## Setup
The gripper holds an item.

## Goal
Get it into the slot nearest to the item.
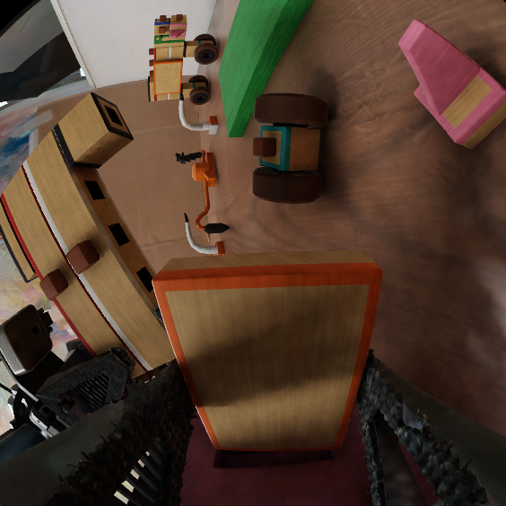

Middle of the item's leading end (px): x=277, y=439
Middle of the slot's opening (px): x=274, y=453
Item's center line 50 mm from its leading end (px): x=272, y=375
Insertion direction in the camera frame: [0.09, 0.95, 0.29]
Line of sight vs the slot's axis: 38.0°
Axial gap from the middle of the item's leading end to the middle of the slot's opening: 12.3 mm
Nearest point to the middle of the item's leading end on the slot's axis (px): x=272, y=439
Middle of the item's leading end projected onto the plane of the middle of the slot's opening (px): x=279, y=453

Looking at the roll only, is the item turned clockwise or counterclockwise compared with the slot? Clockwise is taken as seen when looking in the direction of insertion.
Clockwise

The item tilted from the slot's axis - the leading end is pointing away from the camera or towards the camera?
Away

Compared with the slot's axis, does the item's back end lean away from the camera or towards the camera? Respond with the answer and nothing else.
Towards

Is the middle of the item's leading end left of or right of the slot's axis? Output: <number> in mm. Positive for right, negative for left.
2.5
